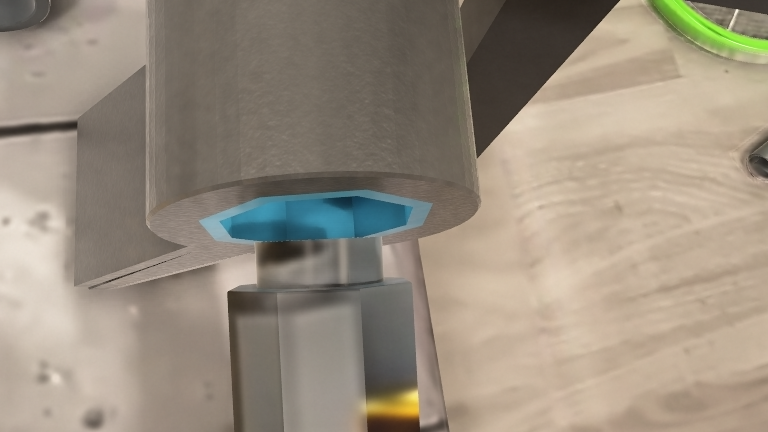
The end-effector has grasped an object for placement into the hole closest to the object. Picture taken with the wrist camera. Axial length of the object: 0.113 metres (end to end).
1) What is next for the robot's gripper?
Swing the object's back end 12.9 degrees toward the viewer, pivoting on its leading end. Then slide it straight in.

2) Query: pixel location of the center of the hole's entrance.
(317,223)

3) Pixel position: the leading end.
(318,237)

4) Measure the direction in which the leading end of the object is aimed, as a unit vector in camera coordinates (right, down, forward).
[-0.05, -1.00, 0.01]

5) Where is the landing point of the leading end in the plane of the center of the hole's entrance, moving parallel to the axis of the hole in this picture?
(317,223)

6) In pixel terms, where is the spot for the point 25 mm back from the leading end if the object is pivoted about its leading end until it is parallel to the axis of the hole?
(327,389)

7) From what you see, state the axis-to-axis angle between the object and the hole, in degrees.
12.9 degrees
